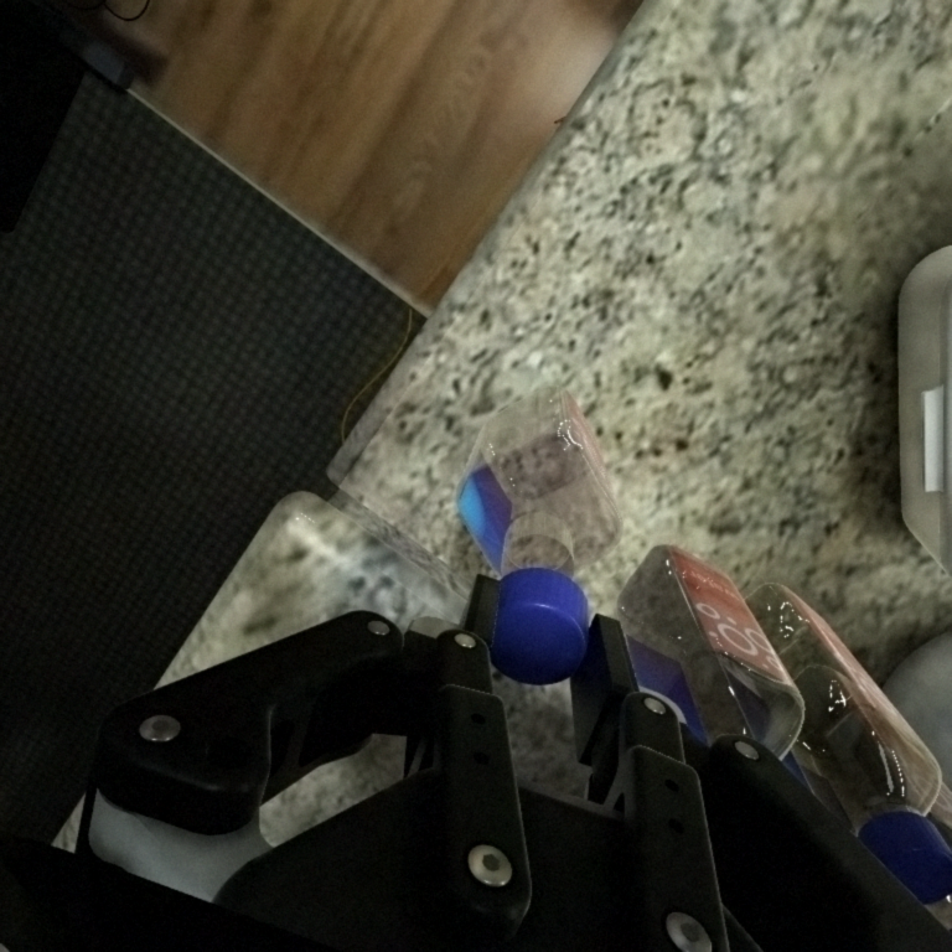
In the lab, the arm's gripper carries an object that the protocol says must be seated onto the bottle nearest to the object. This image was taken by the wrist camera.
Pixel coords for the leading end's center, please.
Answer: [537, 610]

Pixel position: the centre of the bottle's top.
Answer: [537, 568]

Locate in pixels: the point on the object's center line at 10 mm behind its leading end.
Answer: [535, 631]

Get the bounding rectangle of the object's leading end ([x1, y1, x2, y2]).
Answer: [487, 567, 589, 651]

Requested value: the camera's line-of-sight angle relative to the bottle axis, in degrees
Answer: 27

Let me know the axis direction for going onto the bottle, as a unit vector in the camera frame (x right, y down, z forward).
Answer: [0.11, -0.31, 0.94]

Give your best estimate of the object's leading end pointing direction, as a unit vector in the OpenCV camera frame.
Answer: [0.16, -0.41, 0.90]

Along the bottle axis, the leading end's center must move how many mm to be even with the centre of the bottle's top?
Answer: 29 mm

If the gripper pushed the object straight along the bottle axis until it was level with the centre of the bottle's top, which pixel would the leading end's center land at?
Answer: [538, 567]

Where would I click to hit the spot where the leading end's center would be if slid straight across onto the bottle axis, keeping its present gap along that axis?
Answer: [535, 611]

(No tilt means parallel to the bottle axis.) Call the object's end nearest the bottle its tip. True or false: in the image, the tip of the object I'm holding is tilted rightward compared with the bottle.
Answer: True

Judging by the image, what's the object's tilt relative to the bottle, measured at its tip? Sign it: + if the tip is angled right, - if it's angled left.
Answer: 3°

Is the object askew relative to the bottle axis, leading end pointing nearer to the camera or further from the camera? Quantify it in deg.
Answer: 7 deg nearer

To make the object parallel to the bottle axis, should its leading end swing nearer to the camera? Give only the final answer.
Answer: No
